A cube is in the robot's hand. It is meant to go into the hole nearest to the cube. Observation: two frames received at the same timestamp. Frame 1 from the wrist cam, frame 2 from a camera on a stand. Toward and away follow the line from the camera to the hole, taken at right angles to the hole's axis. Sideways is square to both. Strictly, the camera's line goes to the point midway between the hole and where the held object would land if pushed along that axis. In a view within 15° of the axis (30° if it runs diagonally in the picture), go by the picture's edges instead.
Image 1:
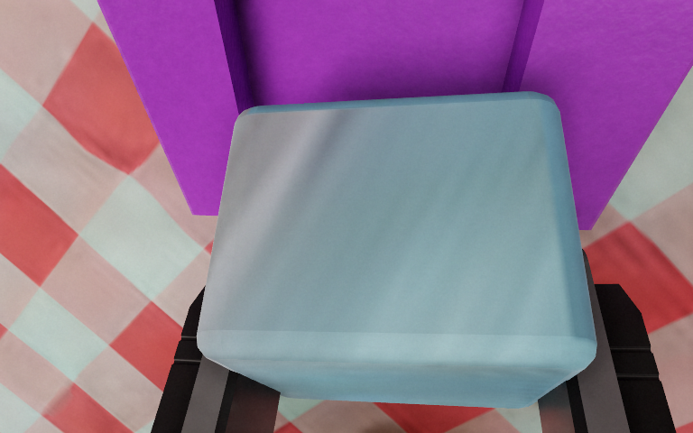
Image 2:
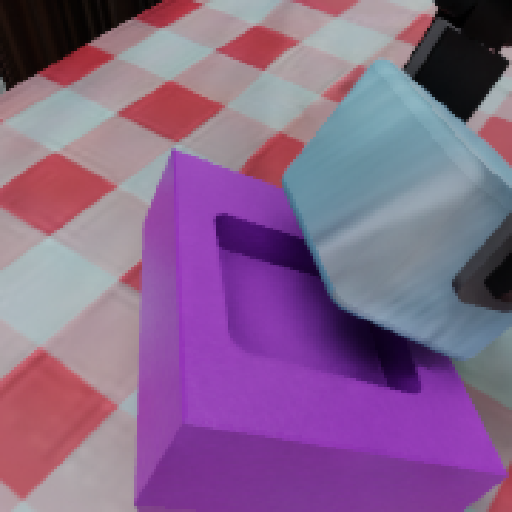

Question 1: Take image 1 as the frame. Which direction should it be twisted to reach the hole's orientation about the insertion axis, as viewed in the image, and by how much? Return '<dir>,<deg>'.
clockwise,6

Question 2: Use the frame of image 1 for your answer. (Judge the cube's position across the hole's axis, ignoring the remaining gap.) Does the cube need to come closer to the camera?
Yes.

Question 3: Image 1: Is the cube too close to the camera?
No.

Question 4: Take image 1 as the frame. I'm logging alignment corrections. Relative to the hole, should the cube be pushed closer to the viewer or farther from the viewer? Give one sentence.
It should be pushed closer to the viewer.

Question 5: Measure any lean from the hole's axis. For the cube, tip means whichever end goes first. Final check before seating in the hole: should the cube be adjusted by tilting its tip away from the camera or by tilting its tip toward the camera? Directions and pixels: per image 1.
It should be adjusted by tilting its tip 11° away from the camera.

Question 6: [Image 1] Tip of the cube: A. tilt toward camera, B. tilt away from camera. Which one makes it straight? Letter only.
B

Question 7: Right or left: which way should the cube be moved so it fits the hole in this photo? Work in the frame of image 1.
left

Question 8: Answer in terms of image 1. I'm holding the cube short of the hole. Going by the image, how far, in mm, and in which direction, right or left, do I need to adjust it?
5.2 mm, left

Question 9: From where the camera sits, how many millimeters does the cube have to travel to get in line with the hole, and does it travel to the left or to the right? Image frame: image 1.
5.2 mm, to the left
